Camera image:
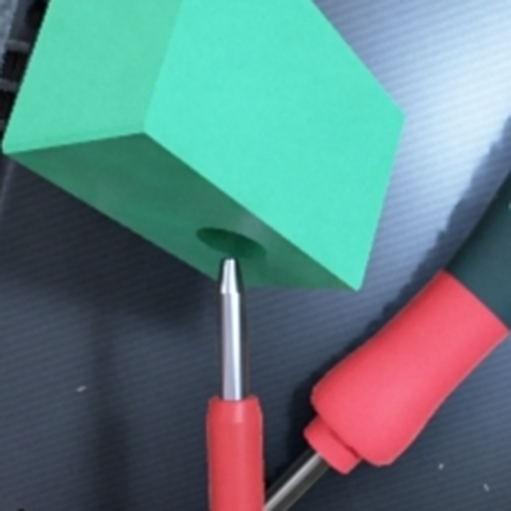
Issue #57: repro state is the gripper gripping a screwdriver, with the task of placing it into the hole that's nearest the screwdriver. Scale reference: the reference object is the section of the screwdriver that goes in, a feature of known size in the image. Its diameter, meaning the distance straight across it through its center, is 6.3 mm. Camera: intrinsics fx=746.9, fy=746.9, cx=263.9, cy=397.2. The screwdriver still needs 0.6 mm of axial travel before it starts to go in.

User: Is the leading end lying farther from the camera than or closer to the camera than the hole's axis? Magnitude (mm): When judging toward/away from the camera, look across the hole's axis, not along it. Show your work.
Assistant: Leading end at (229, 258), hole at (231, 243)
Gap along the axis ≈ 0.6 mm
Pushed straight in, it lands at (231, 253)
Its miss has a component of 9.2 px farther from the camera
Scale that way ≈ 2.65 px/mm
Offset = 9.2 / 2.65 = 3.5 mm
=> 3.5 mm farther
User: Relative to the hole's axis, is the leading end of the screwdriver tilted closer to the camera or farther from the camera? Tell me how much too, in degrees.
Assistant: 16° closer
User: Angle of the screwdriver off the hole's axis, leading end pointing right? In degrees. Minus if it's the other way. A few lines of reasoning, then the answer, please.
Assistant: Leading end at (229, 258)
30 mm back along its center line: (236, 505)
If it were straight, that would be at (156, 508)
The difference has a component of 79.4 px right
At about 8.49 px/mm, that's 79.4 / 8.49 = 9.4 mm
Its tail end leans asin(9.4 / 30) = 18° that way, so its leading end points left
=> -18
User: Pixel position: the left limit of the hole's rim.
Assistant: (195, 232)
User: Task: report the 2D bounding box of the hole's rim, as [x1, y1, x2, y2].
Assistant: [195, 227, 267, 259]
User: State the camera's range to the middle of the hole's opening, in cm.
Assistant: 8.6 cm
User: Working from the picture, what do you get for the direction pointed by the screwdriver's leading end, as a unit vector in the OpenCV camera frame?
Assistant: [-0.02, -0.99, -0.17]
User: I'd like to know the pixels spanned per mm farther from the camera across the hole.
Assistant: 2.8
